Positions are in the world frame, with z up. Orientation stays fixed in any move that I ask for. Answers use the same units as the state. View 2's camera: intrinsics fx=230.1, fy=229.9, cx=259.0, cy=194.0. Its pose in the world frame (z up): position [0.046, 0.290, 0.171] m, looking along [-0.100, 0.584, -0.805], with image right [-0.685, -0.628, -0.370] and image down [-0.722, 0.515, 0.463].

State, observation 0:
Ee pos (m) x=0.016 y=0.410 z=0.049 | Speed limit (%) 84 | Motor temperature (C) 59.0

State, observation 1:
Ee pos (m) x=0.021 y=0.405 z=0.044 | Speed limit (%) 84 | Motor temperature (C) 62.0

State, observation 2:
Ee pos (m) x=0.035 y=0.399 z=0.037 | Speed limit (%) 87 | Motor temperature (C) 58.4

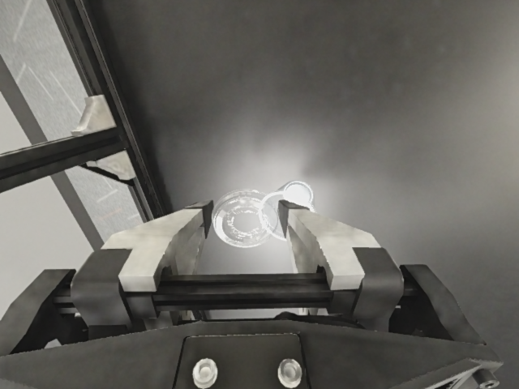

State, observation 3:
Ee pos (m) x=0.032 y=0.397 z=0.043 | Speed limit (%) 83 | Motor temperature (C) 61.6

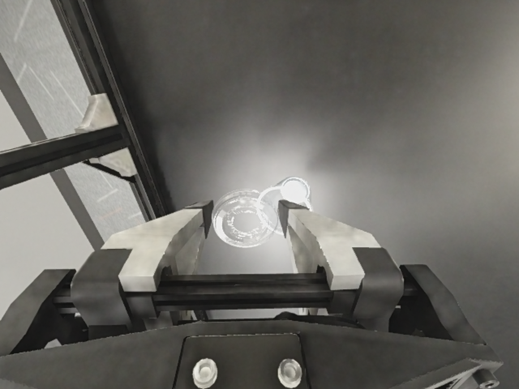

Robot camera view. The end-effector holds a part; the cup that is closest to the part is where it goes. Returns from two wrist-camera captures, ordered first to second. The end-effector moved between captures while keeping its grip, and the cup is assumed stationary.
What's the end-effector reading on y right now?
0.397

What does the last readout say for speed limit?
83%

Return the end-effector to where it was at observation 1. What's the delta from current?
x=-0.011 y=0.008 z=0.001
